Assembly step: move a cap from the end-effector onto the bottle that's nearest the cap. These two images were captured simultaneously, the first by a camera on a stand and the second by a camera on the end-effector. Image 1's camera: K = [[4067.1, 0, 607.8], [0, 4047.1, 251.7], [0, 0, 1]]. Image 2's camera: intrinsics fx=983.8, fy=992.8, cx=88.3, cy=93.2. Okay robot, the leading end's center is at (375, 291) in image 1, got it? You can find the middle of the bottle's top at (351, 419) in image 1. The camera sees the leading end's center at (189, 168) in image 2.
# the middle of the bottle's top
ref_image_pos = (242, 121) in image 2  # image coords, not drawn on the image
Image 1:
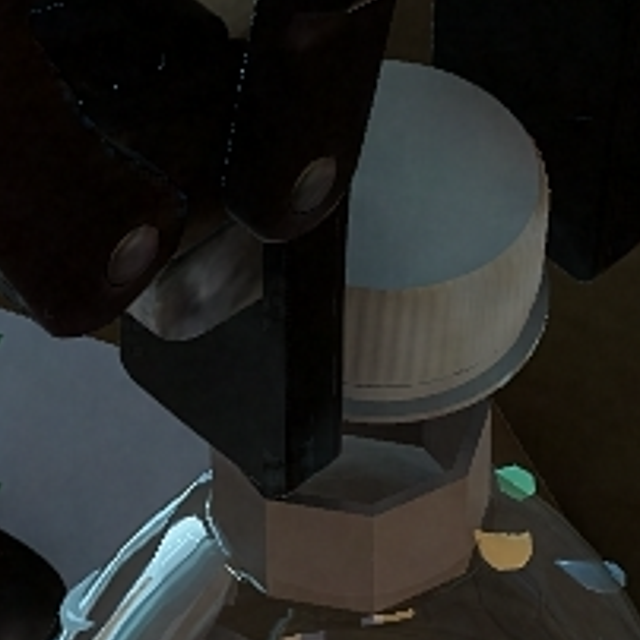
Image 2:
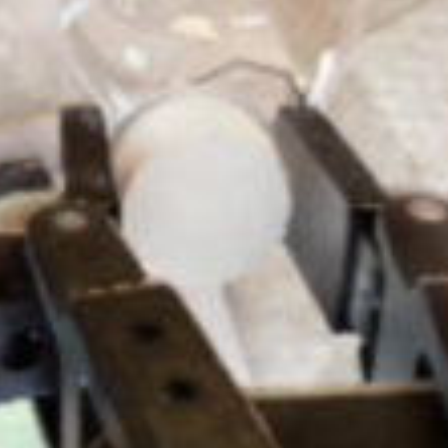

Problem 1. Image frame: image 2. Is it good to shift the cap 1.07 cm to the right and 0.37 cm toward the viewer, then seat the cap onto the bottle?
Not yet. Tilt the cap's rear end 5° to the left and 6° away from the viewer, pivoting on its leading end. Then make that move, and slide it straight on.
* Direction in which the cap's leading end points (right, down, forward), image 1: [-0.09, 0.66, 0.74]
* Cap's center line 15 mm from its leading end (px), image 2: (205, 210)
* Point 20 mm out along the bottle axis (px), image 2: (260, 187)
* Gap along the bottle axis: 0.51 cm
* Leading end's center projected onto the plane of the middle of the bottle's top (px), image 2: (186, 152)
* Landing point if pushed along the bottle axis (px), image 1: (375, 333)

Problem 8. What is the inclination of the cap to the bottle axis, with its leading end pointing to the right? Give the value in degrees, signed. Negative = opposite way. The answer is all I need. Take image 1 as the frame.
-3

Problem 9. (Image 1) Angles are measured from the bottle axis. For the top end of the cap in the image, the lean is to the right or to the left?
right
